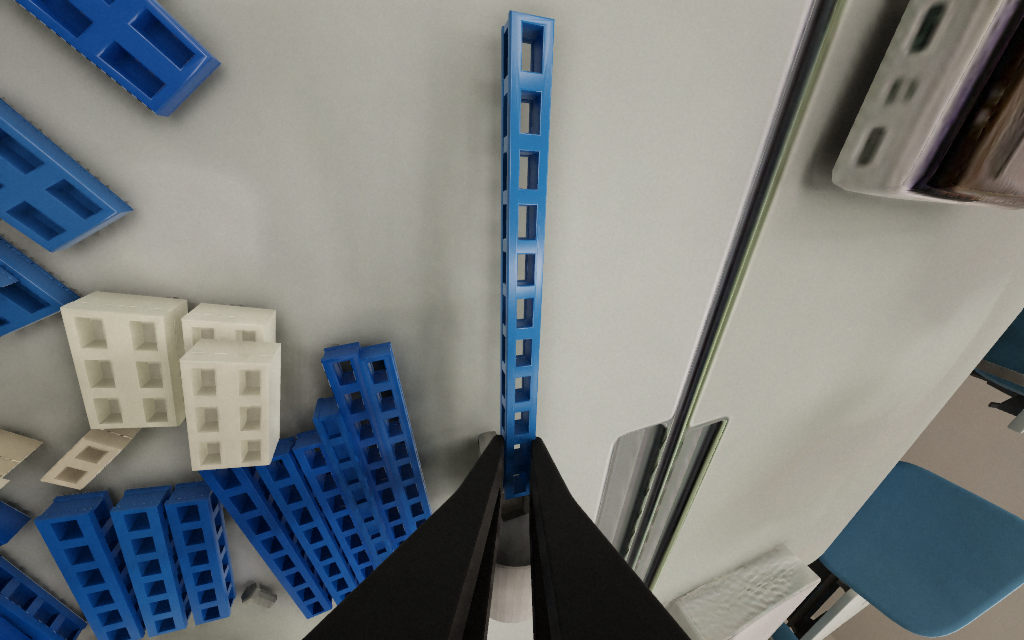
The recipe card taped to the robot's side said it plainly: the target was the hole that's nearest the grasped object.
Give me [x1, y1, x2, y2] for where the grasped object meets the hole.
[430, 390, 580, 540]
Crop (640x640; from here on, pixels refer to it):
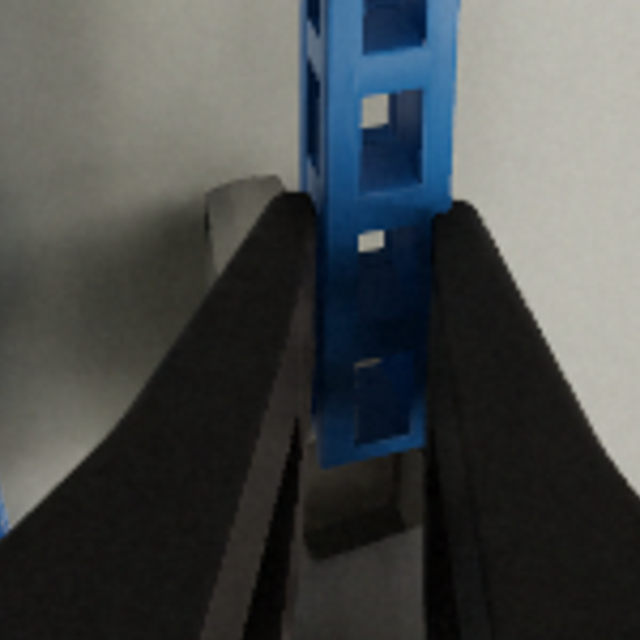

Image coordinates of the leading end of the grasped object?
(367, 418)

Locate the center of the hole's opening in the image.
(360, 484)

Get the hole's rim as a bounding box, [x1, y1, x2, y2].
[275, 412, 449, 564]

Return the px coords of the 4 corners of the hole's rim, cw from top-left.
(275, 453), (403, 412), (449, 516), (312, 564)

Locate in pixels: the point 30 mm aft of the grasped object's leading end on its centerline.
(375, 99)

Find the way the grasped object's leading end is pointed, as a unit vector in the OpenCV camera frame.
[-0.01, 0.95, 0.32]

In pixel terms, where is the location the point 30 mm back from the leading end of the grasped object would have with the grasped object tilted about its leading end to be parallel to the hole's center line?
(388, 136)

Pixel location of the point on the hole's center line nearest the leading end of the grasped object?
(362, 450)

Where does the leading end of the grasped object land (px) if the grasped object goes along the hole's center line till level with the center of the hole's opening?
(365, 452)

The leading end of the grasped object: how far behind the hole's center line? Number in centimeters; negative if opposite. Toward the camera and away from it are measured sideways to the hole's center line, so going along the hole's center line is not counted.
0.27

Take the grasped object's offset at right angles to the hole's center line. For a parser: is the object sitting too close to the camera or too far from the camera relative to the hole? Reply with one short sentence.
It is too far from the camera.

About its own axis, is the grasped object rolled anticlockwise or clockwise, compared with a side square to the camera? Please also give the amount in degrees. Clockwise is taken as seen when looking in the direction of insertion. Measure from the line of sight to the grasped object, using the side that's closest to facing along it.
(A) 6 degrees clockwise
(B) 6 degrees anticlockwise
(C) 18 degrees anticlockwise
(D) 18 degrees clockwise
C

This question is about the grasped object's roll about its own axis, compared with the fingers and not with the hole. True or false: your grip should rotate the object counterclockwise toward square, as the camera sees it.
False

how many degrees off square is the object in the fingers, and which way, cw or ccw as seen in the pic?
19° ccw

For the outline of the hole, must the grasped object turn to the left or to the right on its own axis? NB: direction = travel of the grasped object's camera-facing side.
Right

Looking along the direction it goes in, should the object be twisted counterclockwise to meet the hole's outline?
Yes.

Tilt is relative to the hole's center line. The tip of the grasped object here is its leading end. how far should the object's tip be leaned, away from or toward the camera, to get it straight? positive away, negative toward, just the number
+7°

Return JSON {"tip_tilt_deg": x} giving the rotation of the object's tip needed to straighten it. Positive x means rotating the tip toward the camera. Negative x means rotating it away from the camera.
{"tip_tilt_deg": -7}

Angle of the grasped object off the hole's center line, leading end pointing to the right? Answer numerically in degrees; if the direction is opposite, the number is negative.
2

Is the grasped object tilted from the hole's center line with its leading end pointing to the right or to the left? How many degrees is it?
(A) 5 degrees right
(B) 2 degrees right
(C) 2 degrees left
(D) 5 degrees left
B

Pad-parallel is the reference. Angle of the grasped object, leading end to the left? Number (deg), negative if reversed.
0
